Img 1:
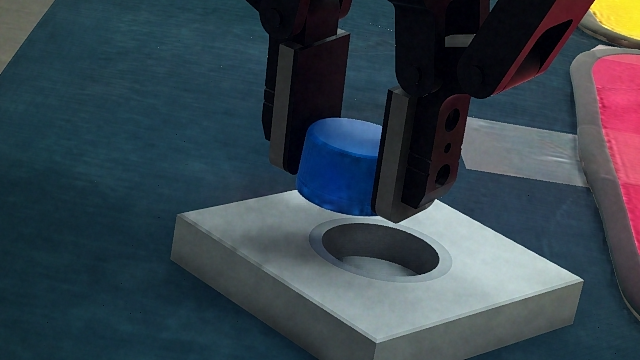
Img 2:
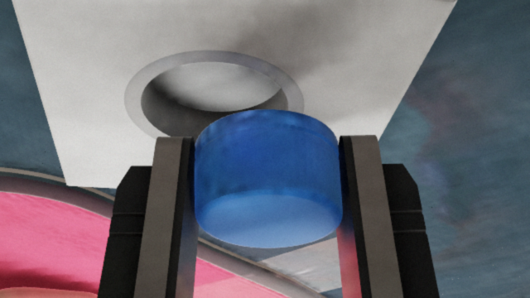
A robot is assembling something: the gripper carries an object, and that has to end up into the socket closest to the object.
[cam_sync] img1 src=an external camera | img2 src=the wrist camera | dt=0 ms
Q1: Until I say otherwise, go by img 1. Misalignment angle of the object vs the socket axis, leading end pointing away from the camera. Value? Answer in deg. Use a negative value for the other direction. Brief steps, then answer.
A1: If it were straight, the object would be seen about 68° from end-on
It's seen about 68° from end-on
Its tail end leans 68 - 68 = 0°
Final answer: 0
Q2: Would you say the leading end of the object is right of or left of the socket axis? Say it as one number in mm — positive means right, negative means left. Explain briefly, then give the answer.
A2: Leading end at (348, 195), socket at (380, 248)
Gap along the axis ≈ 12.4 mm
Pushed straight in, it lands at (340, 235)
Its miss has a component of 41.4 px left
Scale that way ≈ 3.64 px/mm
Offset = 41.4 / 3.64 = 11.4 mm
Final answer: -11.4
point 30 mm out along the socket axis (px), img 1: (400, 148)
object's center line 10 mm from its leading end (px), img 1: (355, 161)
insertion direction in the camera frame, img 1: [-0.17, 0.91, 0.37]
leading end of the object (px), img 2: (266, 147)
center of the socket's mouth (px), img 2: (215, 108)
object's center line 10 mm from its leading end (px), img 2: (267, 190)
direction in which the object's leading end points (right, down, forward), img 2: [-0.01, -0.86, 0.51]
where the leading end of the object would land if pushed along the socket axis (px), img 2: (266, 99)
